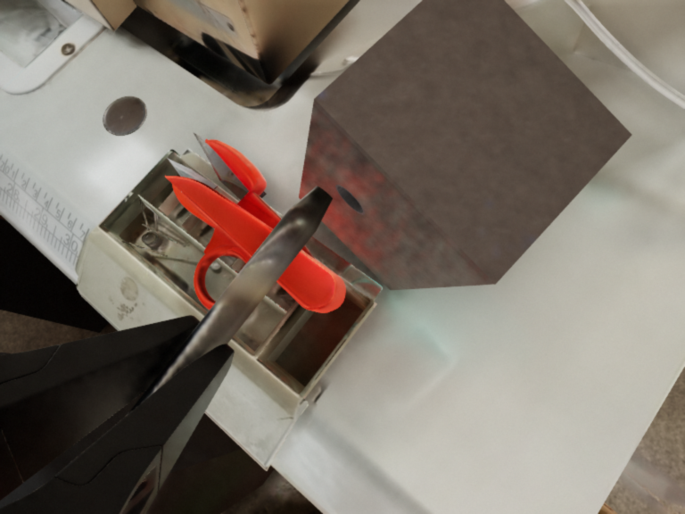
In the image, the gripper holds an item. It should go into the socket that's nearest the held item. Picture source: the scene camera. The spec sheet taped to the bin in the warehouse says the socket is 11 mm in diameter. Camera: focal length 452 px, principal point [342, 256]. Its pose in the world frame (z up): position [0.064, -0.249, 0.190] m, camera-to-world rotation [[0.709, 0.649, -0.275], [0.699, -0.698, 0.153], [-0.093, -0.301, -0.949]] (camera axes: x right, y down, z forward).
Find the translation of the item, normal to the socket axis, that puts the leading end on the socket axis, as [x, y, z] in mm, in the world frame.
[3.6, 0.0, -9.3]
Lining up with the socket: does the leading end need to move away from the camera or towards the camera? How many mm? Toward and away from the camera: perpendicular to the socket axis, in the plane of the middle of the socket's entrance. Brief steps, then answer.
Leading end at [324, 192], socket at [350, 199]
Gap along the axis ≈ 5.9 mm
Pushed straight in, it lands at [338, 178]
Its miss has a component of 6.2 px towards the camera
Scale that way ≈ 0.86 px/mm
Offset = 6.2 / 0.86 = 7.2 mm
So: 7.2 mm away
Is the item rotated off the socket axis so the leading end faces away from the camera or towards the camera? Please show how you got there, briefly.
If it were straight, the item would be seen about 77° from end-on
It's seen about 82° from end-on
Its rear end leans 82 - 77 = 5° away from the camera, so its leading end points towards the camera
So: Towards
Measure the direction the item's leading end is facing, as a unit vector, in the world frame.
[-0.09, 0.99, 0.13]
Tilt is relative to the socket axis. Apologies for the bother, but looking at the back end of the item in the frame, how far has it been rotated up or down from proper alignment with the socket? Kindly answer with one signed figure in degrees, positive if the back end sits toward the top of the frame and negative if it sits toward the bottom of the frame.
-8°
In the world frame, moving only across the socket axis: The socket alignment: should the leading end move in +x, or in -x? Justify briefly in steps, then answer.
Move down in the image ≈ 6.9 mm, along [0.93, 0.00, -0.38]
Move away from the camera ≈ 7.2 mm, along [-0.38, 0.00, -0.93]
x: 6.9 × 0.93 + 7.2 × -0.38 = 3.7 mm
So: +x
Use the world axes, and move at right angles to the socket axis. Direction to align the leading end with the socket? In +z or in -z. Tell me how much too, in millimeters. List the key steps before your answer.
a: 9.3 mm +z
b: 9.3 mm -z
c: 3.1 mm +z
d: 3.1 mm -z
Move down in the image ≈ 6.9 mm, along [0.93, 0.00, -0.38]
Move away from the camera ≈ 7.2 mm, along [-0.38, 0.00, -0.93]
z: 6.9 × -0.38 + 7.2 × -0.93 = -9.3 mm
So: b
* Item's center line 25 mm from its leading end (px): [271, 260]
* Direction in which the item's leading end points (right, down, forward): [0.61, -0.79, 0.05]
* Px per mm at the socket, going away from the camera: 0.8
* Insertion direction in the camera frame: [0.70, -0.70, 0.15]
